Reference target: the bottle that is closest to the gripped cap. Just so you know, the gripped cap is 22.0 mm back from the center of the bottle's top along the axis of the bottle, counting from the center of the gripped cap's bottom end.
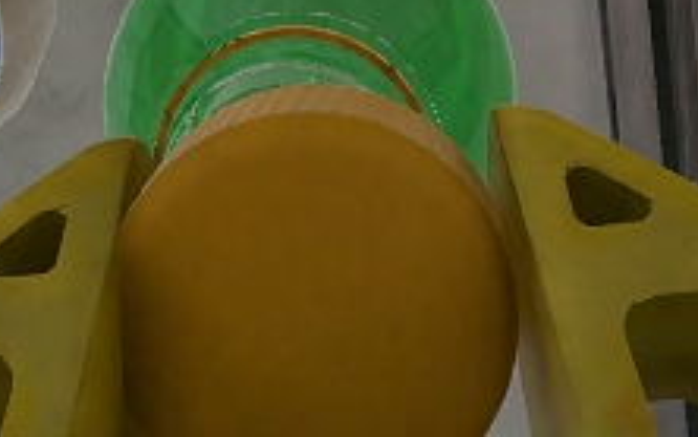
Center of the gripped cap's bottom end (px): (316, 273)
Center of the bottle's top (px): (286, 195)
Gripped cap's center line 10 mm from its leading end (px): (309, 314)
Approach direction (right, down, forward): [0.01, -0.03, 1.00]
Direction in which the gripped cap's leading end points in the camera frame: [0.02, -0.01, 1.00]
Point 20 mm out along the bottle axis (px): (271, 255)
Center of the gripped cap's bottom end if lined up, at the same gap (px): (269, 263)
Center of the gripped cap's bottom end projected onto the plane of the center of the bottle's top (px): (325, 204)

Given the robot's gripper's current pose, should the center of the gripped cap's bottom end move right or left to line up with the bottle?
Left

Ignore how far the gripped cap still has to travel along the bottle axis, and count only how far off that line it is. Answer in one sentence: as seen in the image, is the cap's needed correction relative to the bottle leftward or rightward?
Its needed correction is leftward.

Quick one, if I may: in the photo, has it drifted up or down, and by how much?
Down, 1 mm

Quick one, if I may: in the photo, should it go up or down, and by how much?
Up, 1 mm
